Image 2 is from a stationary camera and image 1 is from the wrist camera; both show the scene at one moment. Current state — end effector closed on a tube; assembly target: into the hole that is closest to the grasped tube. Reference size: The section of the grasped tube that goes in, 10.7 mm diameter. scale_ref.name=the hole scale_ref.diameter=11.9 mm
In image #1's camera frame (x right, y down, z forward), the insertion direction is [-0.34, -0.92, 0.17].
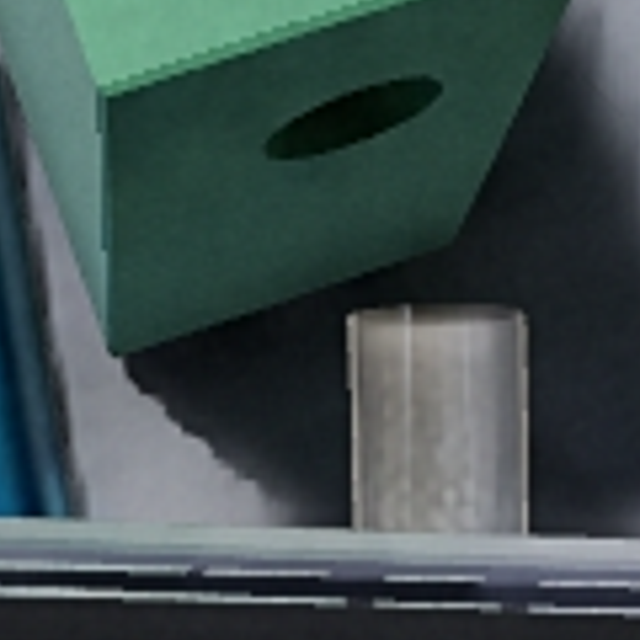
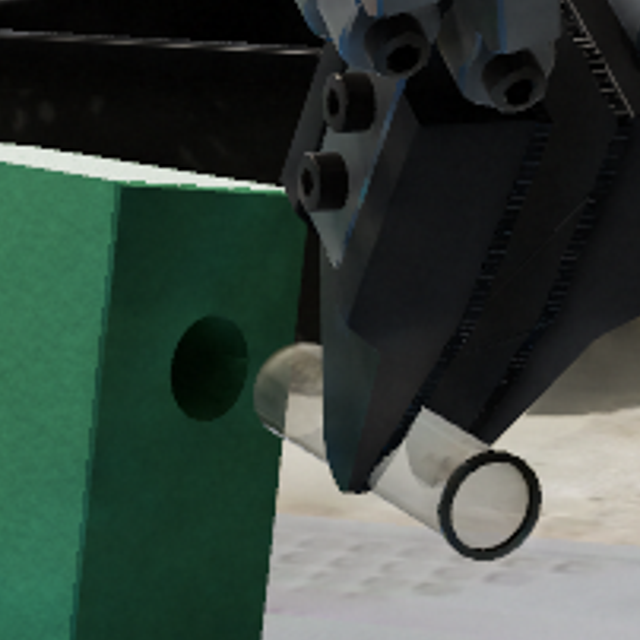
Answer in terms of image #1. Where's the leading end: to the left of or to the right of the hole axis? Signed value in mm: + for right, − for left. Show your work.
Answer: Leading end at [436, 315], hole at [353, 119]
Gap along the axis ≈ 13.4 mm
Pushed straight in, it lands at [360, 118]
Its miss has a component of 7.3 px right
Scale that way ≈ 15.97 px/mm
Offset = 7.3 / 15.97 = 0.5 mm
=> 0.5
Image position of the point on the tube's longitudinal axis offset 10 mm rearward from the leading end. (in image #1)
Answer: [440, 477]
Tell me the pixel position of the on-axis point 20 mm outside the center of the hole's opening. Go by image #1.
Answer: [467, 415]
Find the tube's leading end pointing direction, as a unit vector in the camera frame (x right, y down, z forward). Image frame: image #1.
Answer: [-0.02, -1.00, 0.08]
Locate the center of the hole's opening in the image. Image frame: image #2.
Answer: [209, 368]
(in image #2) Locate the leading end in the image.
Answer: [298, 389]
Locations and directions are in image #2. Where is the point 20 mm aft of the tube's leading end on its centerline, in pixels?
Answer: [381, 439]
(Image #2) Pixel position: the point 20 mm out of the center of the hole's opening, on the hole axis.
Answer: [338, 396]
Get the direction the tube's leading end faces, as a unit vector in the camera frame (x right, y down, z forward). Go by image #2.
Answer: [-0.48, -0.27, 0.83]
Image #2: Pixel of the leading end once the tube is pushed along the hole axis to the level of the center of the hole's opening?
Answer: [213, 371]
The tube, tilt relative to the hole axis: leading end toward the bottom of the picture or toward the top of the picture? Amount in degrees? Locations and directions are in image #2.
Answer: up, 9°
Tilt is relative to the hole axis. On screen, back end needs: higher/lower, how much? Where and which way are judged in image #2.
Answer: Higher, 9°
